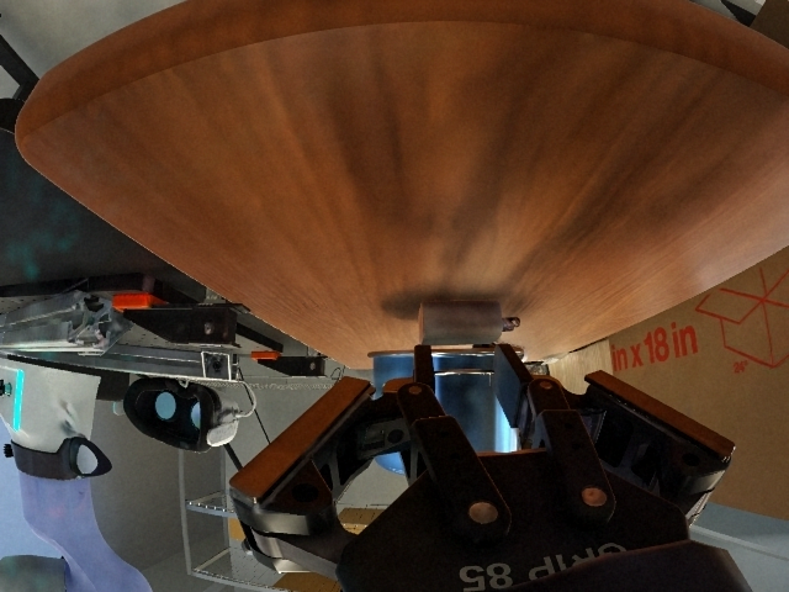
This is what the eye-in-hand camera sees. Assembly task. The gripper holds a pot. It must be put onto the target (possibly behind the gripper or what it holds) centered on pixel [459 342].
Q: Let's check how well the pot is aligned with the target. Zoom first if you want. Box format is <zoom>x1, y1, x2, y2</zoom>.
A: <zoom>330, 270, 550, 490</zoom>
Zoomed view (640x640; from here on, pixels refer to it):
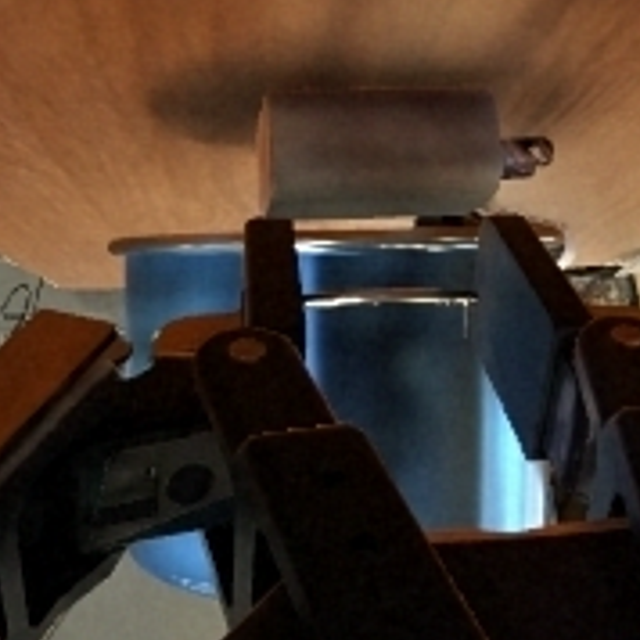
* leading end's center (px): (335, 238)
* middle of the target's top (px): (375, 210)
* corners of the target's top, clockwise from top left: (268, 201), (502, 193), (465, 217), (258, 225)
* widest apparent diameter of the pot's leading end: 457 px
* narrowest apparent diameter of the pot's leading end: 17 px
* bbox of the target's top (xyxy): [258, 193, 502, 225]
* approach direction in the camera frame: [-0.02, -0.96, 0.29]
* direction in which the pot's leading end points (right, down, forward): [0.00, -0.98, 0.19]
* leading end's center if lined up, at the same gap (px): (376, 235)
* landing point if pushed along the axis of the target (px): (334, 214)
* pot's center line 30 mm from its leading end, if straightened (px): (341, 379)
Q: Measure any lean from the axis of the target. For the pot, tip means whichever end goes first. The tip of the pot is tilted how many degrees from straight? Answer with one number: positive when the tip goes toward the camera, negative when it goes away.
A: +6°
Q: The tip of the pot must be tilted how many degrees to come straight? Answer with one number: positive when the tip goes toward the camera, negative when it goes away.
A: -6°
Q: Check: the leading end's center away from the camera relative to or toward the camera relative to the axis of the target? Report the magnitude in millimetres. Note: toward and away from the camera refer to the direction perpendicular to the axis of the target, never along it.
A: Hard to tell from this view: probably between 14.0 mm toward and 6.0 mm away. I'd look again from closer, or from another side.
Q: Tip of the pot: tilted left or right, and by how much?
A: Right by 2°
